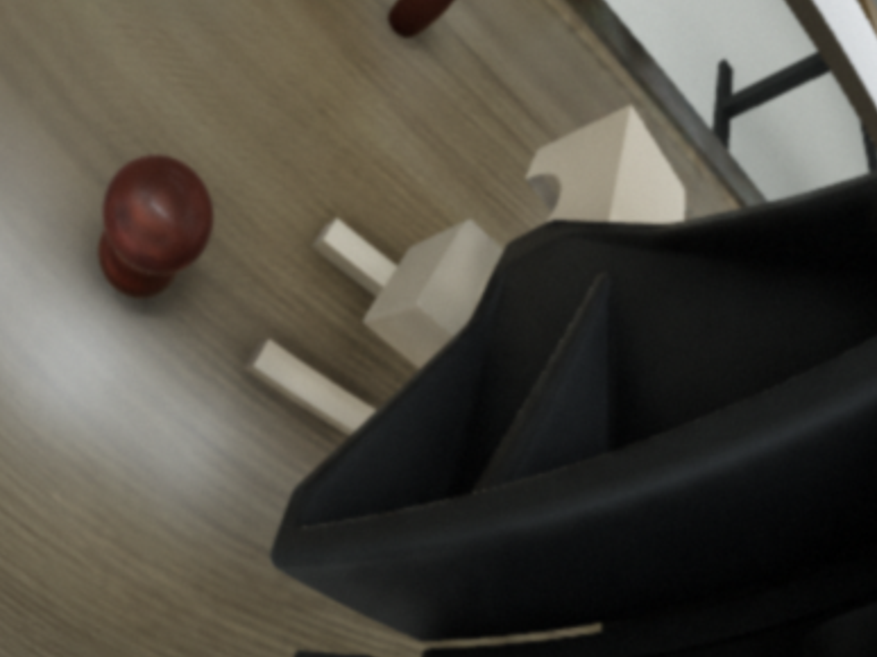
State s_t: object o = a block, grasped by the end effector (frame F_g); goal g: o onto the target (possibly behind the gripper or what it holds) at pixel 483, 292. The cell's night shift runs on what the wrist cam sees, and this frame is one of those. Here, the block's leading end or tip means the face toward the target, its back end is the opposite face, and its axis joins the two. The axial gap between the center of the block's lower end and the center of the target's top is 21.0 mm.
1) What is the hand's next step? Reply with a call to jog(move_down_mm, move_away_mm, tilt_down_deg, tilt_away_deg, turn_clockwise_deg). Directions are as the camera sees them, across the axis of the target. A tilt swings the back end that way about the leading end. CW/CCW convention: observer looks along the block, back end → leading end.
jog(1.6, -2.2, 1, -12, -1)
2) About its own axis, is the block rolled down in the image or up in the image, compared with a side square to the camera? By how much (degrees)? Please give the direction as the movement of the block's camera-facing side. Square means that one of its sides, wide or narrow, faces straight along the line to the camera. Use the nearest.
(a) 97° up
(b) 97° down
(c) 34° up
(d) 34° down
d
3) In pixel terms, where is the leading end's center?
(543, 265)
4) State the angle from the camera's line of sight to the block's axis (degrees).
59
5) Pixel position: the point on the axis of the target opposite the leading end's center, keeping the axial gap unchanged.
(539, 273)
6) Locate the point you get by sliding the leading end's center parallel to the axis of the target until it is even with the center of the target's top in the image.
(487, 284)
